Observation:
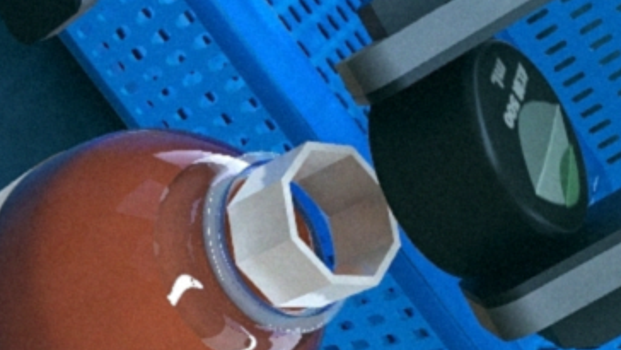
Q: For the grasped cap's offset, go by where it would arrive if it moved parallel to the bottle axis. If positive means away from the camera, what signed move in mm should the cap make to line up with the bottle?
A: +4.0 mm

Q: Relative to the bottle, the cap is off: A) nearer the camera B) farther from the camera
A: A

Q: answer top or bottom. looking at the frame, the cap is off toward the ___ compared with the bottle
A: bottom

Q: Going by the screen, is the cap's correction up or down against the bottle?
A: The correction is up on the screen.

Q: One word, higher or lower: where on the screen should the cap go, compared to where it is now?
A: higher

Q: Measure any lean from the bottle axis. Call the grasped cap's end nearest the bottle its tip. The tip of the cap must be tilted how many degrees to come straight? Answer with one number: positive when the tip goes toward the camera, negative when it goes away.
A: -12°

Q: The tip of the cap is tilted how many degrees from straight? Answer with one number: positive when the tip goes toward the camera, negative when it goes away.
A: +12°
